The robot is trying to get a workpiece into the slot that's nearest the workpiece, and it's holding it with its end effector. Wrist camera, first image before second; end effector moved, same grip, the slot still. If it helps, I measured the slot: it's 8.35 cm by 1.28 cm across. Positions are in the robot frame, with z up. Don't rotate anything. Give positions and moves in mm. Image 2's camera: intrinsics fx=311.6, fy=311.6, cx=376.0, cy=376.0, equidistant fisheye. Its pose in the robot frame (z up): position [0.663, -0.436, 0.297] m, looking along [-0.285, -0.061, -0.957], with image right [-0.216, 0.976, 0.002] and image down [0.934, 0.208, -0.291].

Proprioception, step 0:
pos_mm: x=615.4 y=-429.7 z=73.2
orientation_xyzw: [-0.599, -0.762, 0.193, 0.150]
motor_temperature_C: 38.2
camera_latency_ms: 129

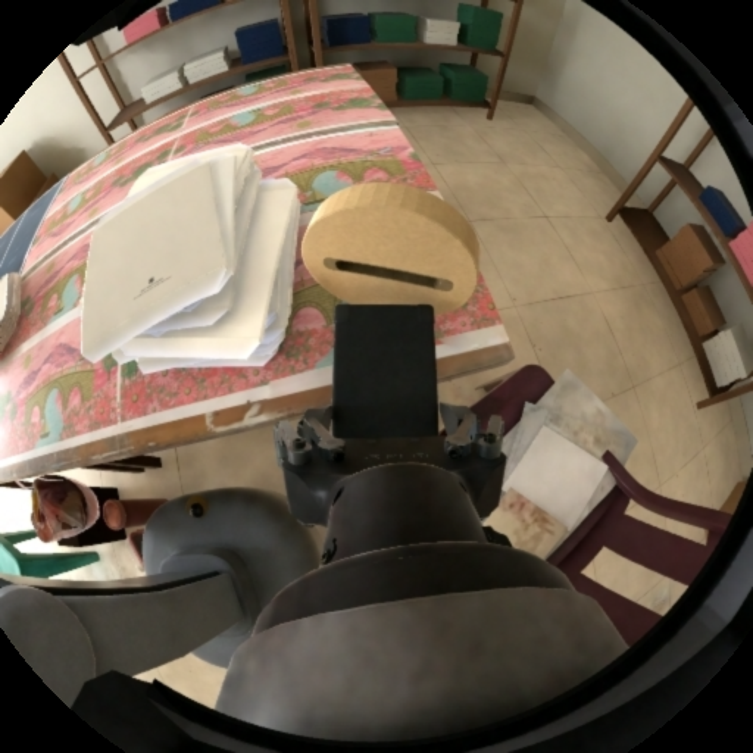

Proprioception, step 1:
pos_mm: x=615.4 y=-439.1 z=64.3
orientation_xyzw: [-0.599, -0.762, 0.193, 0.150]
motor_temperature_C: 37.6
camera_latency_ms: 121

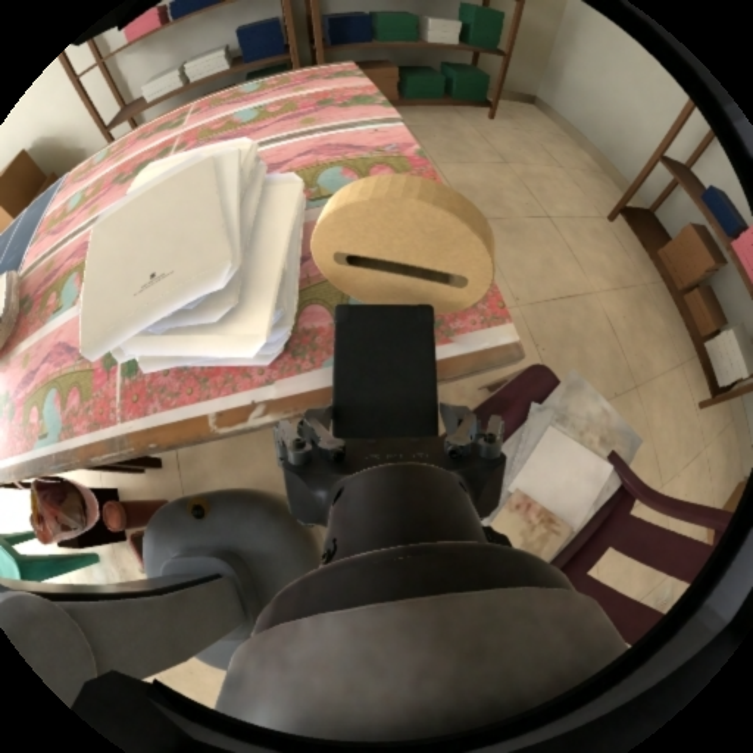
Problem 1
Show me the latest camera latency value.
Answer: 121 ms
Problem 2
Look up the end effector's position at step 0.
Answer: x=615.4 y=-429.7 z=73.2
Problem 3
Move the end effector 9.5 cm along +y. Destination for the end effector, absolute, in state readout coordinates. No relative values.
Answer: x=615.4 y=-344.1 z=64.3
